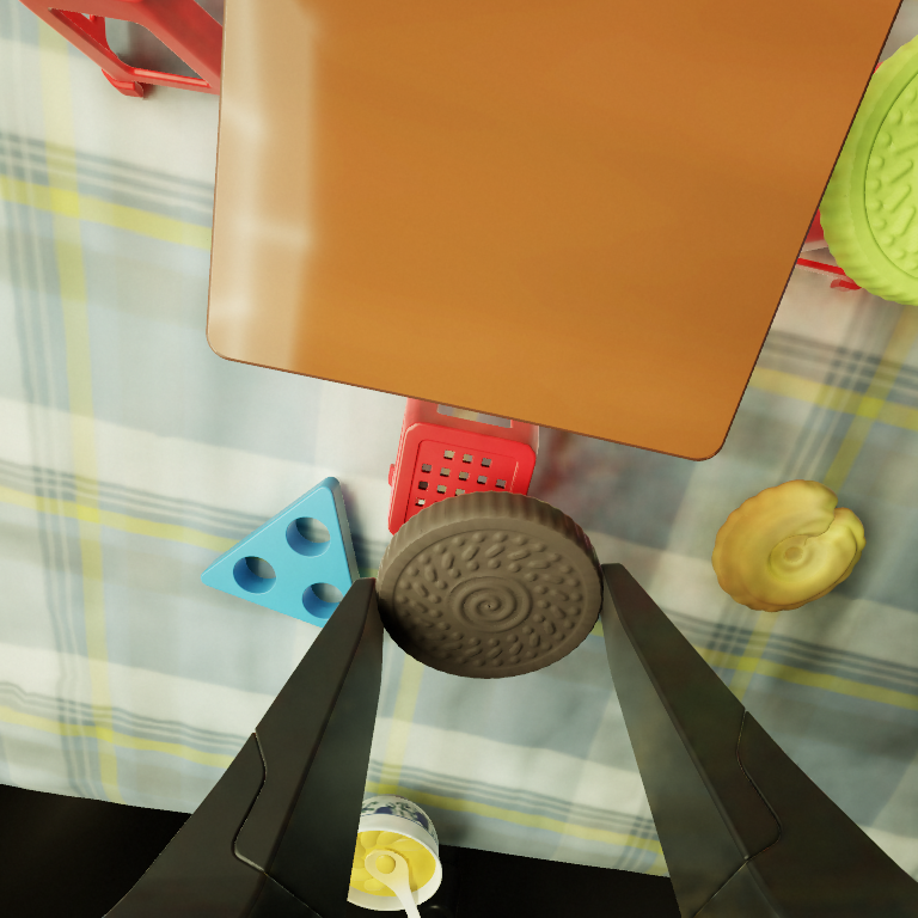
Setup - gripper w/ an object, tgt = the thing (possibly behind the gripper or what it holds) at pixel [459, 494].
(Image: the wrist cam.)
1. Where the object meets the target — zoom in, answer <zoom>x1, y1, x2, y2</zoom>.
<zoom>300, 340, 730, 770</zoom>
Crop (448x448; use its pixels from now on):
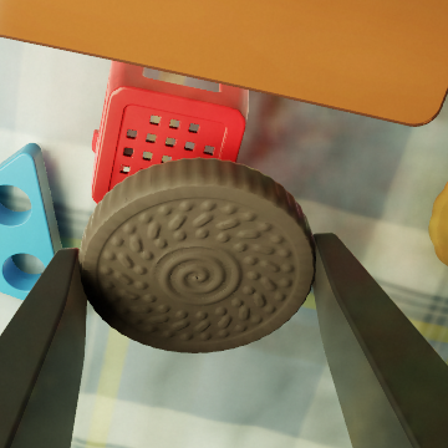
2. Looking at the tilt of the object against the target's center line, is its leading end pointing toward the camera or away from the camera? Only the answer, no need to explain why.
toward
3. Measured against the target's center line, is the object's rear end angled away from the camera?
yes
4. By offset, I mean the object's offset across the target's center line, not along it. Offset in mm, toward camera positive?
-16.3 mm
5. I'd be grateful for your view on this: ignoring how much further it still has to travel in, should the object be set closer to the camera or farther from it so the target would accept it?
closer
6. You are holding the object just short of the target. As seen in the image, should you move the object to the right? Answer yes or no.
No
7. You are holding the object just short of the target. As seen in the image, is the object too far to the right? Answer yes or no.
Yes
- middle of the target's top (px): (166, 161)
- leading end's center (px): (195, 247)
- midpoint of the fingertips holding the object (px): (189, 256)
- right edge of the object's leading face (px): (309, 249)
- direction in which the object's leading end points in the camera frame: [0.02, -0.50, 0.87]
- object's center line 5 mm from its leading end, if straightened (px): (196, 261)
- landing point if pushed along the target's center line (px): (195, 231)
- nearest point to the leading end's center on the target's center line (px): (165, 174)
